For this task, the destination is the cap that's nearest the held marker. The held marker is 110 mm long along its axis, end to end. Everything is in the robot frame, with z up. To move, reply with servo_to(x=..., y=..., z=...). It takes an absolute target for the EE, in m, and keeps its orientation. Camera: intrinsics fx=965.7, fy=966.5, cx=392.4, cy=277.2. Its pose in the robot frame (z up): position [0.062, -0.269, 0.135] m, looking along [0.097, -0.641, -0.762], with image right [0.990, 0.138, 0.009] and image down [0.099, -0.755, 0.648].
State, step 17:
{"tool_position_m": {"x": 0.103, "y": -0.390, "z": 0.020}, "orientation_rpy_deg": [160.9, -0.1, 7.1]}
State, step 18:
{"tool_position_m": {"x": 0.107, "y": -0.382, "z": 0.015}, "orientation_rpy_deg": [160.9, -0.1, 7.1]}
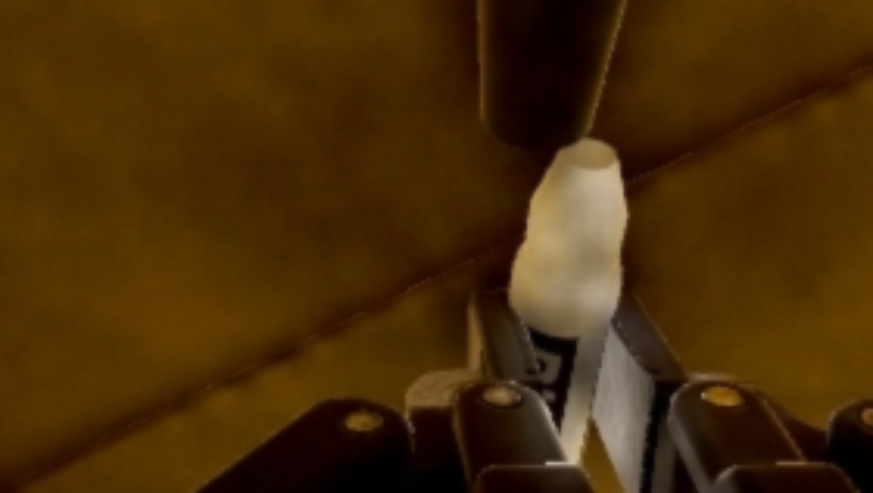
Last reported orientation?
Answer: [160.9, -0.1, 7.1]
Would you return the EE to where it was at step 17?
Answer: servo_to(x=0.103, y=-0.390, z=0.020)
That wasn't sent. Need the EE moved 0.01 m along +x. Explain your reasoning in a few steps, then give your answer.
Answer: Now at {"x": 0.107, "y": -0.382, "z": 0.015}
Move by {"x": 0.010, "y": 0.000, "z": 0.000}
x: 0.107 + 0.010 = 0.117
y: -0.382 + 0.000 = -0.382
z: 0.015 + 0.000 = 0.015
Answer: servo_to(x=0.117, y=-0.382, z=0.015)
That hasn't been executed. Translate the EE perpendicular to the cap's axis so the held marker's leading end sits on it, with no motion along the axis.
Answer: servo_to(x=0.099, y=-0.383, z=0.015)
